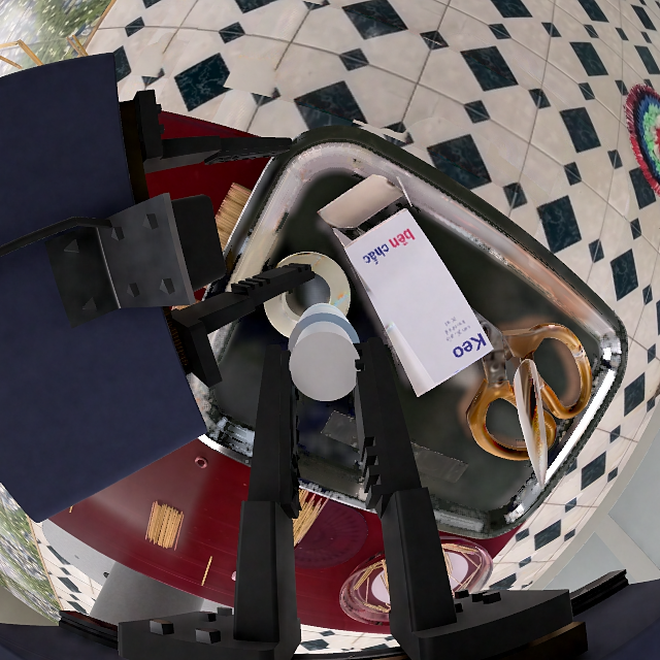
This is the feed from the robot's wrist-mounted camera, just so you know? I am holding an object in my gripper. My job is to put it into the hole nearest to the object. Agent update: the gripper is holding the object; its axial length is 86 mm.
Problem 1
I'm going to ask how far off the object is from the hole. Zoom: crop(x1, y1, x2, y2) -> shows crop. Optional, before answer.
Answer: crop(200, 210, 390, 400)
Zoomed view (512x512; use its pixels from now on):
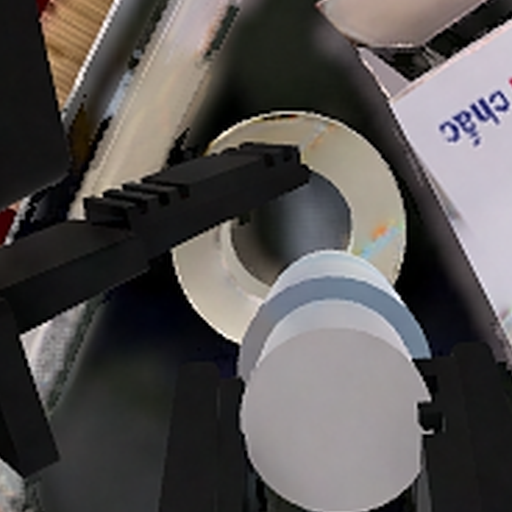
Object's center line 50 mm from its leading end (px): (334, 354)
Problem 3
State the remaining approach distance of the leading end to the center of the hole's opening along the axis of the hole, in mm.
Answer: Can't tell exactly when looking along the axis: probably 13 to 32 mm. A look from the side would settle it.
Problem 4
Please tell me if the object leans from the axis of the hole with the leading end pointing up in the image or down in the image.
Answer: Down
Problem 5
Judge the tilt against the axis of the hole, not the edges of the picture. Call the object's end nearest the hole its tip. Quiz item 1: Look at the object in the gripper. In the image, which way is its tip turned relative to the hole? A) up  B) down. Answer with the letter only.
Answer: B
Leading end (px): (332, 308)
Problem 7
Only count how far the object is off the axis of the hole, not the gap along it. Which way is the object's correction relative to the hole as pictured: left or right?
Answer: Left
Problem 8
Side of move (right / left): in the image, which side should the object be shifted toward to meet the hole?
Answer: Left
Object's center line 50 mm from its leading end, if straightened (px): (335, 391)
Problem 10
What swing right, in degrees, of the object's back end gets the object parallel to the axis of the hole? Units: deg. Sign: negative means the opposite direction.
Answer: 0
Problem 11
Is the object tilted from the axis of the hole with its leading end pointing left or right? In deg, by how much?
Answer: 0 deg
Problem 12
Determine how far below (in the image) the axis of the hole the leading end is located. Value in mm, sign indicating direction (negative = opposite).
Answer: 10.7
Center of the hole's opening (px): (287, 235)
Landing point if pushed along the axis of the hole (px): (331, 288)
